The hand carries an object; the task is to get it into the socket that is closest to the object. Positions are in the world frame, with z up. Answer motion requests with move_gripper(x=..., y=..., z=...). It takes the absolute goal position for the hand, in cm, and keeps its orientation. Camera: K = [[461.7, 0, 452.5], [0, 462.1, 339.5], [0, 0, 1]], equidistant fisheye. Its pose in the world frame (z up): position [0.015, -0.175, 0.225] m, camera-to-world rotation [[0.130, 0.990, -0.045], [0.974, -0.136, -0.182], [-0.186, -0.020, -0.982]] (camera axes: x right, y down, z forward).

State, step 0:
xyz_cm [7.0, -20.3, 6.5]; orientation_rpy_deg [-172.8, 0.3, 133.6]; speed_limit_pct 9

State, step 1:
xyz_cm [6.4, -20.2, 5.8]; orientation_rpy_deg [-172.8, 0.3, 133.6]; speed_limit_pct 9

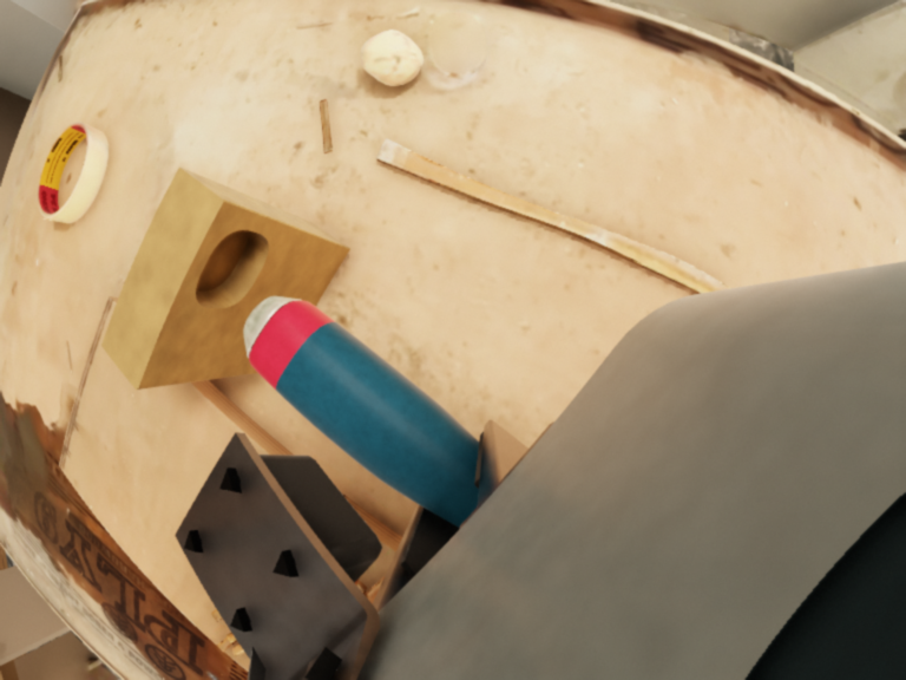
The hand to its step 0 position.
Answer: move_gripper(x=7.0, y=-20.3, z=6.5)
